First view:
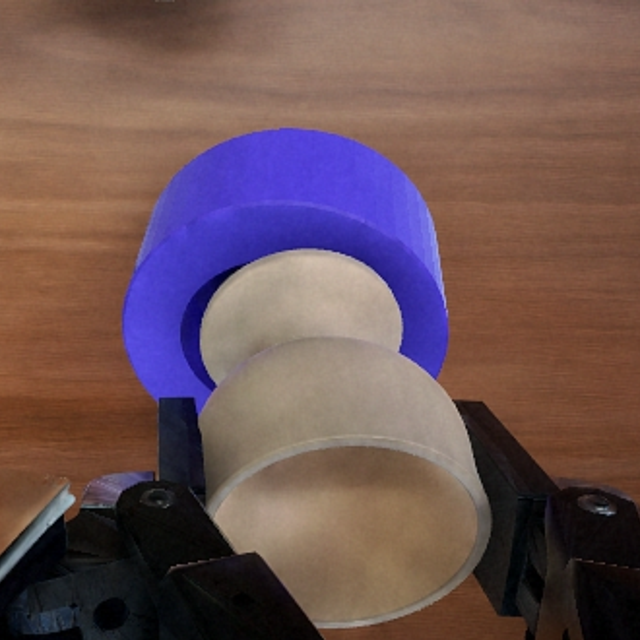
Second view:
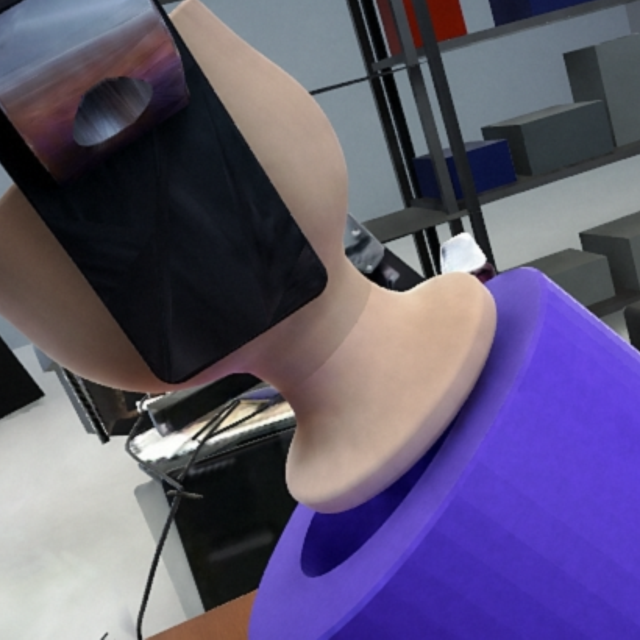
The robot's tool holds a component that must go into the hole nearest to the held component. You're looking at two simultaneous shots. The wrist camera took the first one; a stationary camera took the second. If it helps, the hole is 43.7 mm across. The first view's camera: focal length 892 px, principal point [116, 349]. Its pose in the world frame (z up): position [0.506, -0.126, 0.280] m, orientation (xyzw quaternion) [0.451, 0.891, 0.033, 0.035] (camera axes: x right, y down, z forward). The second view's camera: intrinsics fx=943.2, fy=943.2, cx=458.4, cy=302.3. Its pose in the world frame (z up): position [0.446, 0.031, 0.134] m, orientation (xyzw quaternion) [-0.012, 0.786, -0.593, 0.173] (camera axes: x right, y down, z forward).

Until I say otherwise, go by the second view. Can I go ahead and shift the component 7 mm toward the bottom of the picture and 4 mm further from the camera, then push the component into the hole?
Not yet. Tilt the component's back end 2° toward the bottom of the picture and 9° further from the camera, pivoting on its leading end. Then make that move, and push it straight in.
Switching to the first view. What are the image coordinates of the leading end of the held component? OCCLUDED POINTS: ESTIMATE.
[297, 330]
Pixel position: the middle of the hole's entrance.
[278, 342]
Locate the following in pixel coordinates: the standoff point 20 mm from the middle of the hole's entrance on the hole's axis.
[273, 403]
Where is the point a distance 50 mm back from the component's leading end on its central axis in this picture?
[333, 507]
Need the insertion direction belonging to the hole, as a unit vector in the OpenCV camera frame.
[0.19, -0.63, 0.75]
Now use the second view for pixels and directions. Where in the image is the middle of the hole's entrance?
[388, 449]
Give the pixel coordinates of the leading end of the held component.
[400, 396]
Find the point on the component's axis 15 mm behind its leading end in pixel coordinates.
[324, 335]
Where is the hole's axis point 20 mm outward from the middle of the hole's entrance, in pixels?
[282, 371]
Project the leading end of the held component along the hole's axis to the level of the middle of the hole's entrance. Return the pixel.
[422, 413]
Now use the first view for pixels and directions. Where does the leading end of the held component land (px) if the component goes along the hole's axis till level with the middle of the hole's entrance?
[298, 317]
